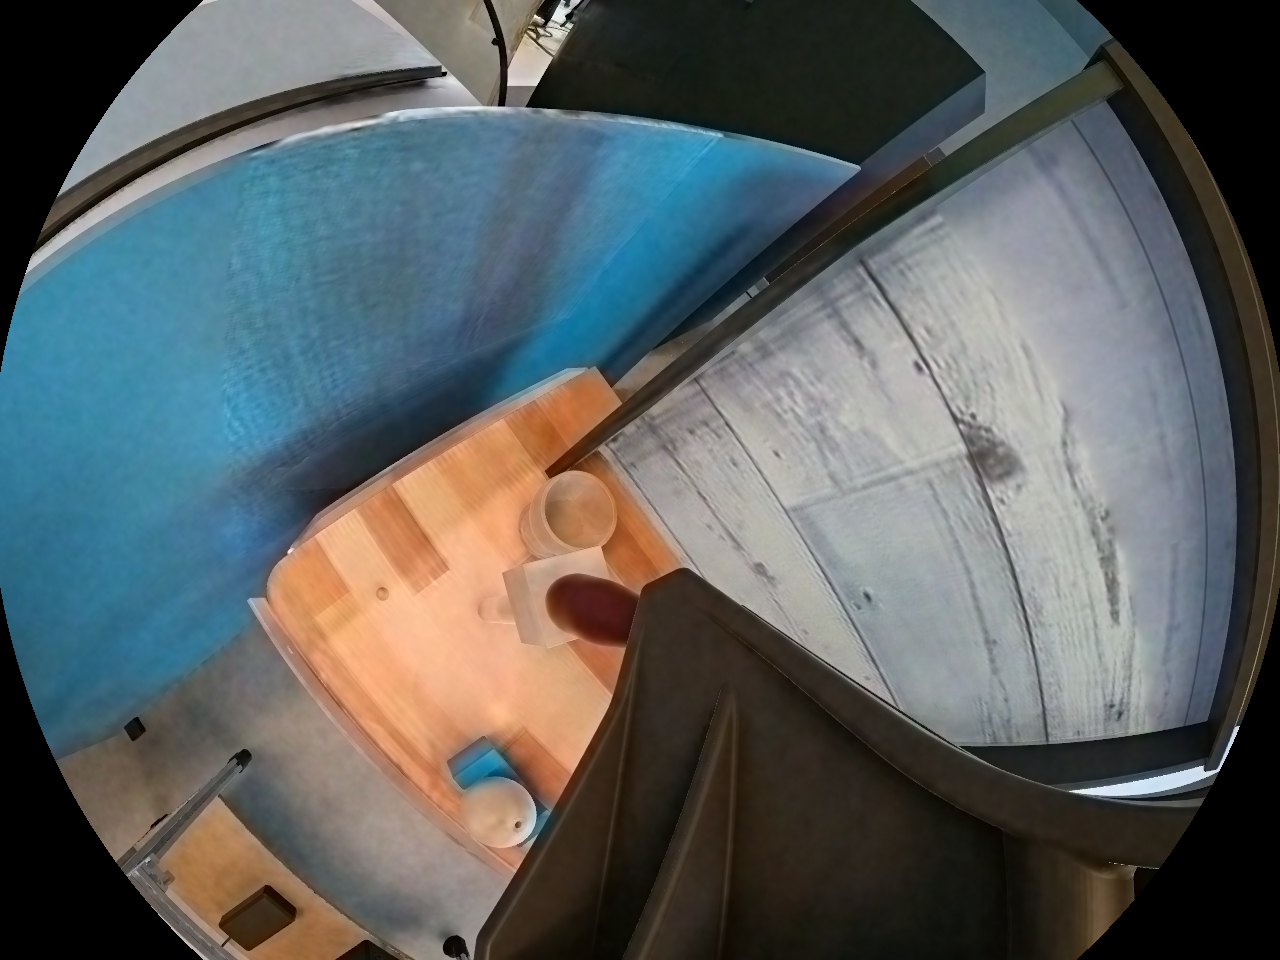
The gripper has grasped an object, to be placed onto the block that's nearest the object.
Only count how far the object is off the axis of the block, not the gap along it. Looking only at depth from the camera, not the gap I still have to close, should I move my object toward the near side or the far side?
Toward the far side.
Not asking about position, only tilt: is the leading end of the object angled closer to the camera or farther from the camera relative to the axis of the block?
closer
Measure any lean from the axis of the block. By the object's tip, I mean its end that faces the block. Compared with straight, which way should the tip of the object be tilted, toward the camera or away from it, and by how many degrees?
Away from the camera, 4°
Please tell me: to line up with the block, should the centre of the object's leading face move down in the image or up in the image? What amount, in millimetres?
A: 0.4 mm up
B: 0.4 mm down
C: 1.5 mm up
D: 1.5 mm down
C
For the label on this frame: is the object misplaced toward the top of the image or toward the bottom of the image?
Bottom
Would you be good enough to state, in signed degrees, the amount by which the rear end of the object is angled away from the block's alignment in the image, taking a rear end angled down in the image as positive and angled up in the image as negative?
+12°
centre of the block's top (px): (575, 594)
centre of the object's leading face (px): (567, 600)
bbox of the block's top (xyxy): [522, 544, 623, 649]
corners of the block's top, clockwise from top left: (522, 563), (601, 544), (623, 622), (546, 649)
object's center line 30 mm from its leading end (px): (619, 618)
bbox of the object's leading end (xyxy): [543, 574, 590, 625]
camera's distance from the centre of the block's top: 14.6 cm
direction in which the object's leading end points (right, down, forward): [-0.58, 0.08, 0.81]
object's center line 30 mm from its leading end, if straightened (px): (610, 595)
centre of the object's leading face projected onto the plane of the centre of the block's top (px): (562, 601)
